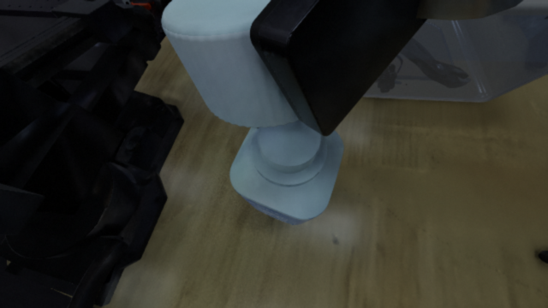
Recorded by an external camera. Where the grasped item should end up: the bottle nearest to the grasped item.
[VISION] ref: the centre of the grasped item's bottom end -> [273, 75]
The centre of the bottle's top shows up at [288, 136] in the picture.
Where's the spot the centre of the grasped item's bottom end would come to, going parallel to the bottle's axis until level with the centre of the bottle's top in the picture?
[276, 133]
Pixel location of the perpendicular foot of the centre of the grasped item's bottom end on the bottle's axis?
[292, 79]
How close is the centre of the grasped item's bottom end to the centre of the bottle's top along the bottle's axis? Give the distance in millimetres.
33.8 mm
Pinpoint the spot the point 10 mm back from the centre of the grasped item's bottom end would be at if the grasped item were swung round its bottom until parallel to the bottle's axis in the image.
[271, 42]
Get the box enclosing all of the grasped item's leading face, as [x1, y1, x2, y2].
[205, 39, 349, 129]
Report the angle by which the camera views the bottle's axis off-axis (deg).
28.1°
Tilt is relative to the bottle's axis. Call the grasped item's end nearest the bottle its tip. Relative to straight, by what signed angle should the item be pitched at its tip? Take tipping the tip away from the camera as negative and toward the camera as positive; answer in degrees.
-12.1°
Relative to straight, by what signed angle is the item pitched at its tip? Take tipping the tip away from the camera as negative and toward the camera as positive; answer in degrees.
+12.1°
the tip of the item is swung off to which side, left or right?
right
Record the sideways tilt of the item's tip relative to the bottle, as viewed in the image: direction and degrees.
Right, 7.9°
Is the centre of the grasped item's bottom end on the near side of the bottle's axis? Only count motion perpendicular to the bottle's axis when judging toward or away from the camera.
no
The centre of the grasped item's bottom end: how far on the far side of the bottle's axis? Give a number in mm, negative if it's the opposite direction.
1.6
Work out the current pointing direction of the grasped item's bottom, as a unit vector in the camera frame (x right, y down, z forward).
[0.18, 0.57, 0.80]
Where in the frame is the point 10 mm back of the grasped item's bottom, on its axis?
[265, 38]
